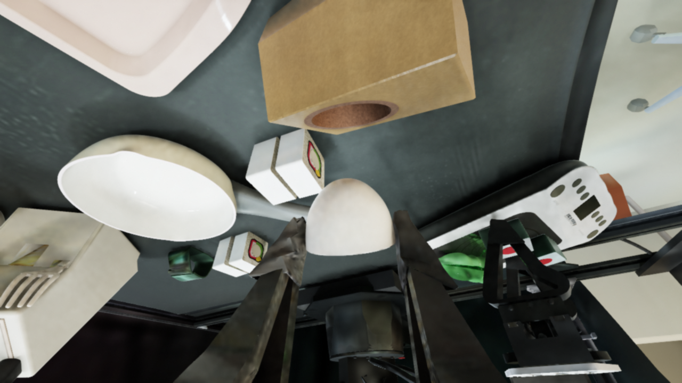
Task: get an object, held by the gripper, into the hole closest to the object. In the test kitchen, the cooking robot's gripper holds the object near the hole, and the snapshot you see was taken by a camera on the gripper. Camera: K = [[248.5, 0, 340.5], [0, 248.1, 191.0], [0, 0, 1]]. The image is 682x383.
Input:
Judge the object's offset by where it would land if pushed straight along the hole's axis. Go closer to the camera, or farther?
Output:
Farther.

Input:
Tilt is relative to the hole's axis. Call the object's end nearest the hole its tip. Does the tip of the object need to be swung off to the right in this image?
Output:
No.

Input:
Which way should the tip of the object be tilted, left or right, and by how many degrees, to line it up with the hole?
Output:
Left, 1.8 degrees

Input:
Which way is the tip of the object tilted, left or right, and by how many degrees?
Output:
Right, 1.8 degrees

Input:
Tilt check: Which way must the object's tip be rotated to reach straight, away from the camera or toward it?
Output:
The tip must be rotated 3.1° toward the camera.

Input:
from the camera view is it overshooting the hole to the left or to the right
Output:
to the left

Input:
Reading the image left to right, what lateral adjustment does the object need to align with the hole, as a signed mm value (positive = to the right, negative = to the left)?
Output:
+6 mm
